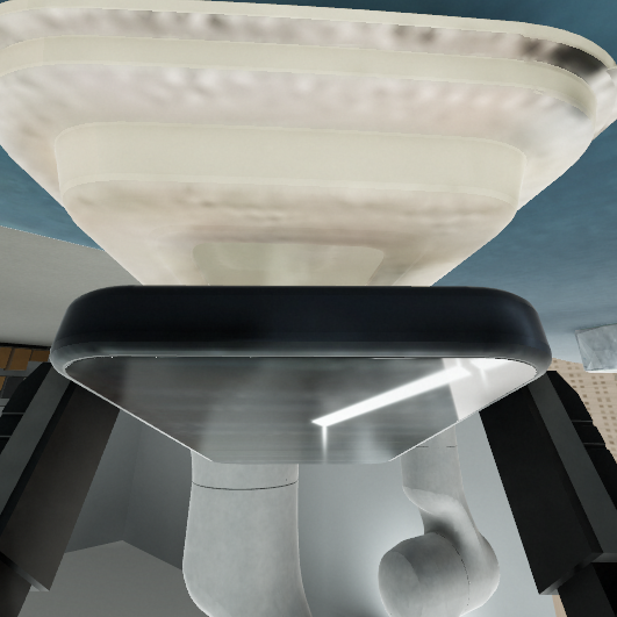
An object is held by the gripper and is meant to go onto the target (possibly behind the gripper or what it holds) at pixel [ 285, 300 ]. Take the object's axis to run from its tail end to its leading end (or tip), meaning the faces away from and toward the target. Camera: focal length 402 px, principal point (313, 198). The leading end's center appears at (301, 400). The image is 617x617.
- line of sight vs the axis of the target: 78 degrees

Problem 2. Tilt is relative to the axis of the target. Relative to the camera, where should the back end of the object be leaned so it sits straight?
Away from the camera

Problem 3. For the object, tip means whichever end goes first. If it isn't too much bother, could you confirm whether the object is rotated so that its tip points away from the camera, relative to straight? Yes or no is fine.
Yes
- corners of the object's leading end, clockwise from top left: (33, 275), (567, 283), (384, 439), (215, 438)
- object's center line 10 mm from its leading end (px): (300, 435)

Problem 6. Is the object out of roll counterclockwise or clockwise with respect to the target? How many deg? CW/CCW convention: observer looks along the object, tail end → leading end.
counterclockwise, 3 degrees

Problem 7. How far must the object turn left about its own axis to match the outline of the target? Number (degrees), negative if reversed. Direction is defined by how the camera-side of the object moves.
-3

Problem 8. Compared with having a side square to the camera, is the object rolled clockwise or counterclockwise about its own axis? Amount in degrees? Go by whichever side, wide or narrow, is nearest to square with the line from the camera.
0 degrees
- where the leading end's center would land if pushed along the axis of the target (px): (302, 303)
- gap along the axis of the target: 0.031 m

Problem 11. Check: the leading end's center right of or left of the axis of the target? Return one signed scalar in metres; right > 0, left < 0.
0.006

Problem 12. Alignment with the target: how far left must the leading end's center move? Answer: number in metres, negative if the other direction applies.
0.006
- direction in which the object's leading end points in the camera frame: [0.00, -0.79, 0.62]
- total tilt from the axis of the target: 11 degrees
